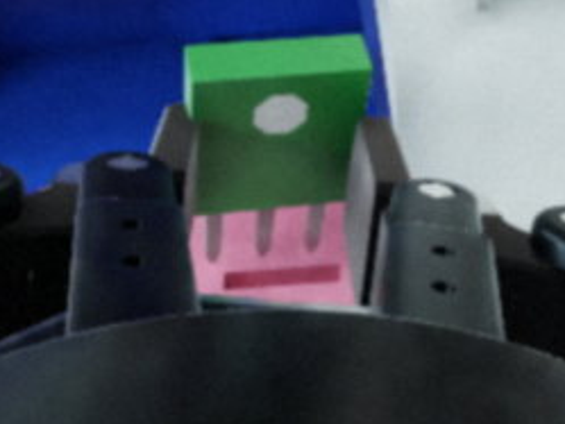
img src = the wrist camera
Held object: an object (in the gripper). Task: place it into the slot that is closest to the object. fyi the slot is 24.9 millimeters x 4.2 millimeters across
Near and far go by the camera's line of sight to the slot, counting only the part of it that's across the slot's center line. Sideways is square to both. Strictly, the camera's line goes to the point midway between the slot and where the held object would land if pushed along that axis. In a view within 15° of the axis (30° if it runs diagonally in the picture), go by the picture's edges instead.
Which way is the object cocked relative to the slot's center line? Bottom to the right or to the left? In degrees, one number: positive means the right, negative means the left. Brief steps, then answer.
Bottom at [261, 255]
50 mm back along its center line: [277, 74]
If it were straight, that would be at [201, 121]
The difference has a component of 89.9 px to the right
At about 6.1 px/mm, that's 89.9 / 6.1 = 14.7 mm
Its top leans asin(14.7 / 50) = 17° that way, so its bottom points to the left
Final answer: -17
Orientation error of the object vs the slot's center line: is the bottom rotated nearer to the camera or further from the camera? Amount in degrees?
5° nearer
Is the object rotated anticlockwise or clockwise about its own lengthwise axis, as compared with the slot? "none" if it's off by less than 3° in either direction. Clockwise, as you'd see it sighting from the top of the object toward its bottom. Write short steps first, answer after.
Across its bottom, its midline runs from [208, 261] to [314, 250]
Matched to the slot, that would run from [207, 253] to [315, 258]
So it's rolled about 11° anticlockwise
Final answer: Anticlockwise
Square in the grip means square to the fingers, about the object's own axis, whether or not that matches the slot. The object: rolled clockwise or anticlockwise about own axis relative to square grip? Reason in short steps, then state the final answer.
Across its bottom, its midline runs from [208, 261] to [314, 250]
Square in the fingers, that would run from [207, 252] to [315, 259]
So it's rolled about 13° anticlockwise
Final answer: Anticlockwise
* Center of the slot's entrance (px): [281, 277]
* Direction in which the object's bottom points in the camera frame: [-0.09, 0.68, 0.72]
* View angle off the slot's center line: 27°
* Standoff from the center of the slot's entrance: 11.0 mm
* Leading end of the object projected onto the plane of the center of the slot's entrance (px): [271, 278]
